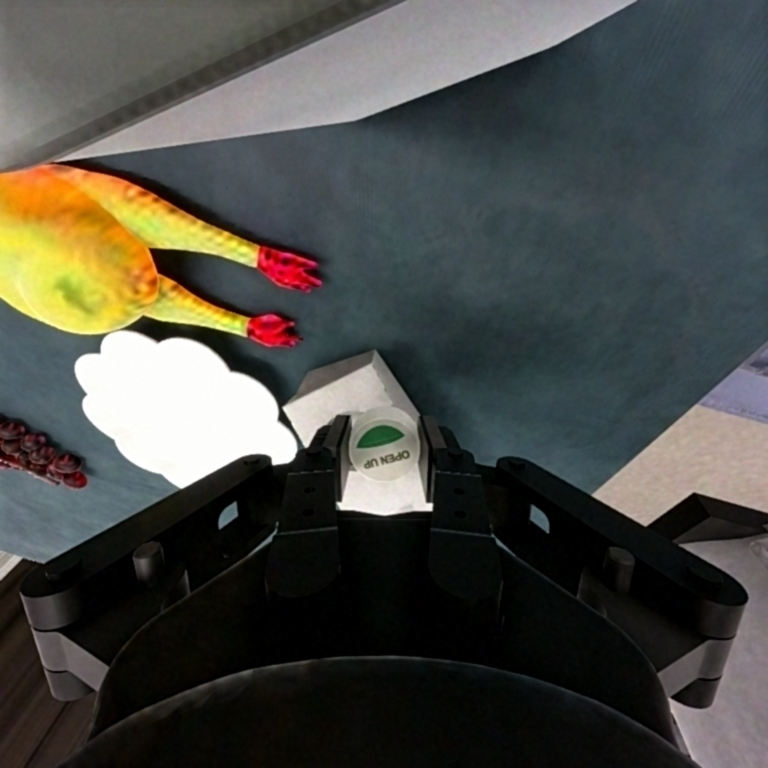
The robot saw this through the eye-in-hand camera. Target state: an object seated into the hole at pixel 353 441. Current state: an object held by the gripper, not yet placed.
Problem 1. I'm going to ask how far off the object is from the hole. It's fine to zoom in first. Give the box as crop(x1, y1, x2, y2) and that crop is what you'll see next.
crop(310, 300, 510, 500)
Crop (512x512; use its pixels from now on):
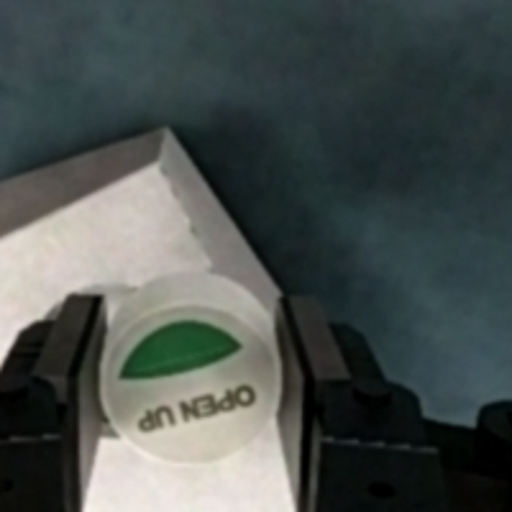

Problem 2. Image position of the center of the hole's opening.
x=111, y=362

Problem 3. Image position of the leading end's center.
x=190, y=352

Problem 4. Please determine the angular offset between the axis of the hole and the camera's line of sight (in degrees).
21

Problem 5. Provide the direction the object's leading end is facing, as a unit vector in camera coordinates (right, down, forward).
[0.00, -0.26, 0.96]

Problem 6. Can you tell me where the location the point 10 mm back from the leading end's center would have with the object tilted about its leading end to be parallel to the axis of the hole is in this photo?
x=191, y=372

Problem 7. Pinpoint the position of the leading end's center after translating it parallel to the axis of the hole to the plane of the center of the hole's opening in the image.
x=189, y=297

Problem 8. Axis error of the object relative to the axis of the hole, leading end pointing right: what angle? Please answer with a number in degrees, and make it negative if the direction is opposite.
0

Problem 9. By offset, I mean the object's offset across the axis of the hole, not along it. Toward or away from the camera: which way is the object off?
Toward the camera

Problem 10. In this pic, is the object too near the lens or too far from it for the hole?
Too near

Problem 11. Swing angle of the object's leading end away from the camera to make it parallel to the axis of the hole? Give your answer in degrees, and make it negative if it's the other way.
4

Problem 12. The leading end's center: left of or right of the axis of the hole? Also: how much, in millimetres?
15.6 mm right

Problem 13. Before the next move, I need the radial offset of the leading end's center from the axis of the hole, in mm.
23.2
